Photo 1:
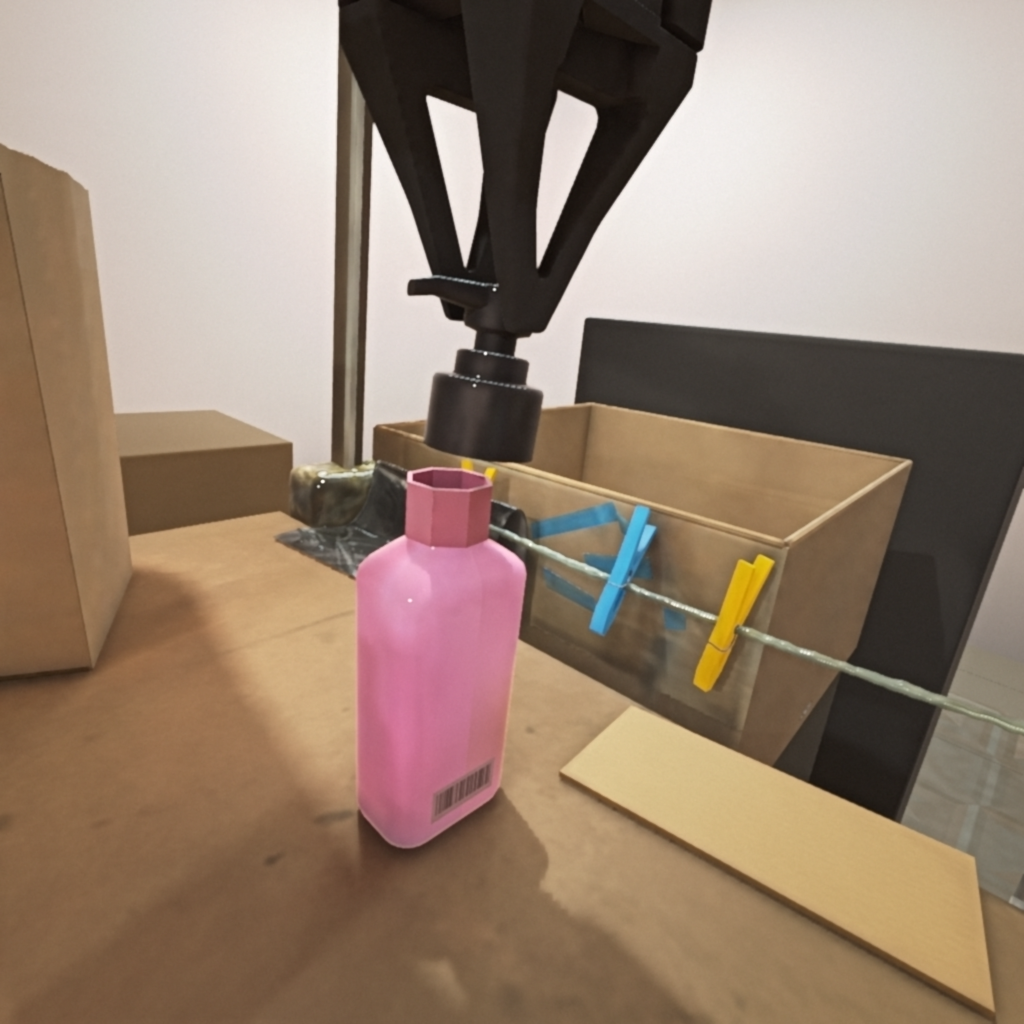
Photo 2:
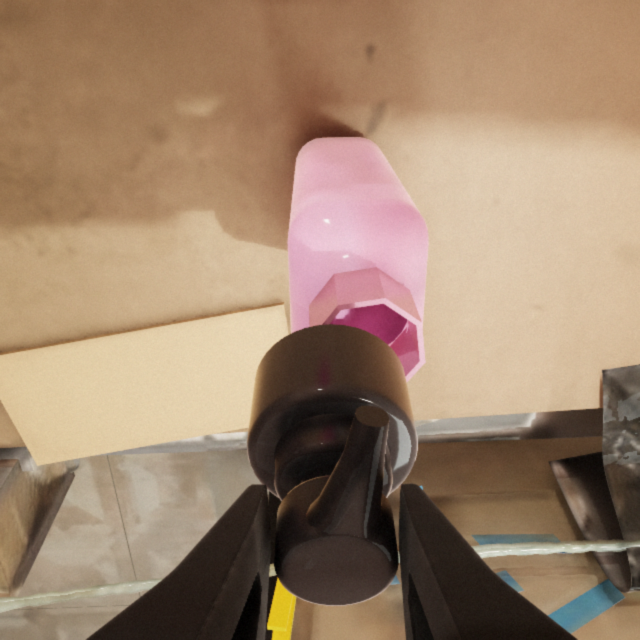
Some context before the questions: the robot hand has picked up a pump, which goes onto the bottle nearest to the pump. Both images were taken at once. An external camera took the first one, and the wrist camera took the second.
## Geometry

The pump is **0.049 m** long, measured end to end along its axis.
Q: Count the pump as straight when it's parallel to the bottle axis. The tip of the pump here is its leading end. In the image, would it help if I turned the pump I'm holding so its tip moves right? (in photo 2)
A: No
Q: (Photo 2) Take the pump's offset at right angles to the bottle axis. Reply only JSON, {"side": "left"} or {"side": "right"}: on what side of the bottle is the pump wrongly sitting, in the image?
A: {"side": "left"}
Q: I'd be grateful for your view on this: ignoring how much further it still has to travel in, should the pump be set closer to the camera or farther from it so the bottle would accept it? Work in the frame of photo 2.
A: closer
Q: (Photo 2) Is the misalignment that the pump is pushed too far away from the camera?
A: Yes
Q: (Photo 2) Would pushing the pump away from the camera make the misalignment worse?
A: Yes
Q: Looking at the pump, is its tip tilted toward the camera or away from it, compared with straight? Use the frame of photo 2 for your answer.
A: toward
